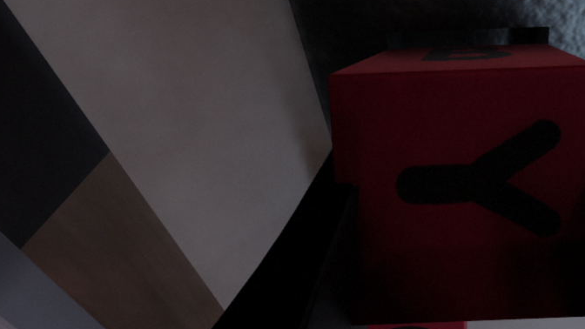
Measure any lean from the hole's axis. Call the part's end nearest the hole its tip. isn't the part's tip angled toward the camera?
no
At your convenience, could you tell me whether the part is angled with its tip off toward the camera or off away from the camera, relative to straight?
Away
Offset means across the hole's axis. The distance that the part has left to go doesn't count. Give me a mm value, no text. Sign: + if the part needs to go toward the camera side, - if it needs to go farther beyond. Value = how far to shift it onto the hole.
3
